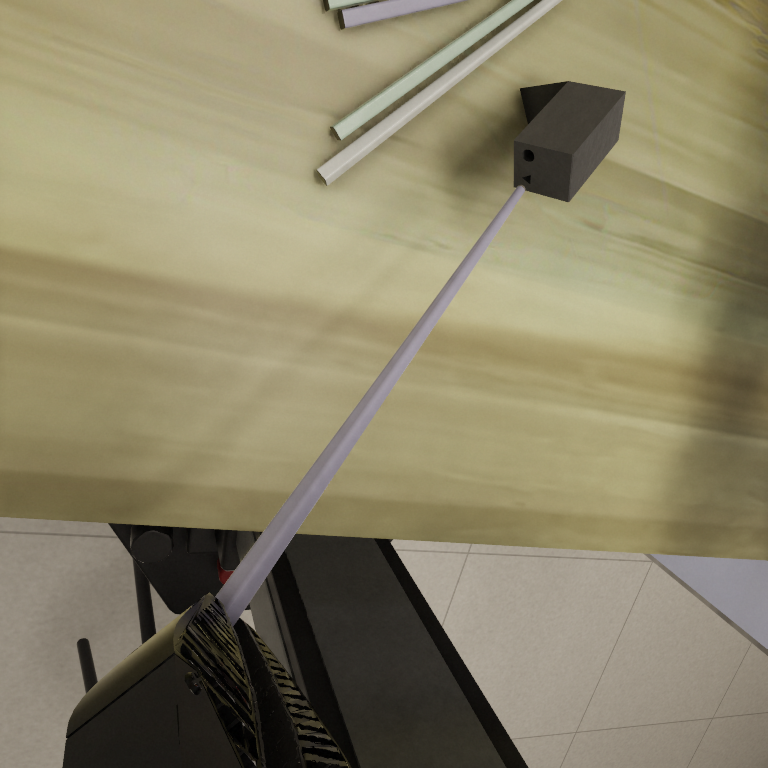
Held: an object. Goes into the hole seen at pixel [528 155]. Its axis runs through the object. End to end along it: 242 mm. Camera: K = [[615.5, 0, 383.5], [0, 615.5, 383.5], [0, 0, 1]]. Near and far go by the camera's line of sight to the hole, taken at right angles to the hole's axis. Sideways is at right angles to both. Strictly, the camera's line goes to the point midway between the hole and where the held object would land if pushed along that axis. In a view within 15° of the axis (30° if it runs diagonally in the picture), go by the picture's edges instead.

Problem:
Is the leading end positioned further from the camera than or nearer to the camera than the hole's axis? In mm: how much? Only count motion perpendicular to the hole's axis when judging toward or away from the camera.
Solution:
further, 8 mm

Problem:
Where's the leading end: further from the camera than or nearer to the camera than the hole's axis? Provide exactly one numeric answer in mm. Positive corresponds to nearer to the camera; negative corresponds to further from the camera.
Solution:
-8

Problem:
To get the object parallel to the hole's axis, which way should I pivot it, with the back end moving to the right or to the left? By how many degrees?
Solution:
left, 3.9°

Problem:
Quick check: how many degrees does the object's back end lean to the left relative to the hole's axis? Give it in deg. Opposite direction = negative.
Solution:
-3.9

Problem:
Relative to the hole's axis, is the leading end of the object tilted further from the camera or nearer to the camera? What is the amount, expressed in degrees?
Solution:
further, 5.0°

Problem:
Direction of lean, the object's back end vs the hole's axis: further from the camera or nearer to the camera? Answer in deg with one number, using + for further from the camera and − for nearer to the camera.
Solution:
-5.0

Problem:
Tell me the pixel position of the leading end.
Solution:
[521, 188]

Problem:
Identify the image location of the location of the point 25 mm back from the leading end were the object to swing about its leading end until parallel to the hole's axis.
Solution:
[493, 220]

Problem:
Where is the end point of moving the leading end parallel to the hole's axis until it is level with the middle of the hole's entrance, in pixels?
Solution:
[530, 177]
